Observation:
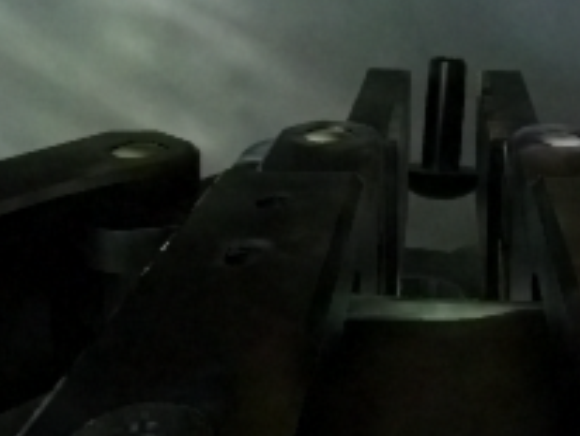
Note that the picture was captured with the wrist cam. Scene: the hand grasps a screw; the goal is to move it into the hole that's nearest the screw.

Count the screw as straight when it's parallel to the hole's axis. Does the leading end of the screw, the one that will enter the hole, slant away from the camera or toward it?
toward
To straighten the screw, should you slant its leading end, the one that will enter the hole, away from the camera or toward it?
away
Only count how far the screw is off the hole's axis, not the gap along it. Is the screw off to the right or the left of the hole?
It's off to the right.
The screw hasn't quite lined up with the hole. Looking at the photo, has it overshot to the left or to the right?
It has overshot to the right.
